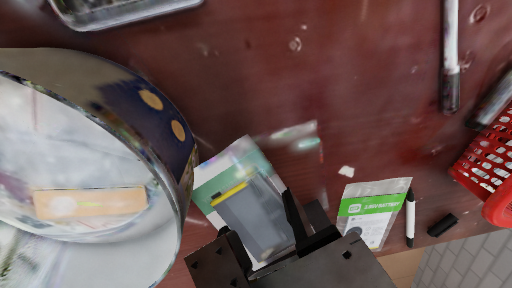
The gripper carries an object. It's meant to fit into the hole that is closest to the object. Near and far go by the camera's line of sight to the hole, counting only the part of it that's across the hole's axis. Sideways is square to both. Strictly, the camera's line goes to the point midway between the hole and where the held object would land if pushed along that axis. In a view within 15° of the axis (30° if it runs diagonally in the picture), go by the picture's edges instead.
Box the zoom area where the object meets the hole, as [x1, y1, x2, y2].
[170, 98, 360, 288]
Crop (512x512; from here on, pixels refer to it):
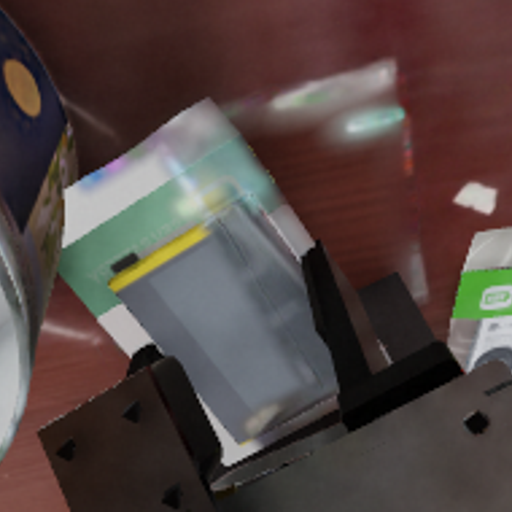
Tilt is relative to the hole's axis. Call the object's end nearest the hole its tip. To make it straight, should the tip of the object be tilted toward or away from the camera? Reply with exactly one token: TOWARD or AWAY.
AWAY
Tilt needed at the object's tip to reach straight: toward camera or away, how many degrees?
Away, 15°
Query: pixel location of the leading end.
(313, 423)
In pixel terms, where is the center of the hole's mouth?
(303, 447)
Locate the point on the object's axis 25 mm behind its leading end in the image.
(278, 378)
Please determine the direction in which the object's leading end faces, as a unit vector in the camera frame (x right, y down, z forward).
[0.57, 0.80, 0.19]
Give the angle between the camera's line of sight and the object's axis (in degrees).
51
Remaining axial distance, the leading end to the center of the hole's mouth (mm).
6.3 mm
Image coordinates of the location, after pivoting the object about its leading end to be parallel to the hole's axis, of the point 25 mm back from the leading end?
(286, 389)
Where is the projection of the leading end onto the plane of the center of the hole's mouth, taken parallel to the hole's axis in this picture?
(319, 431)
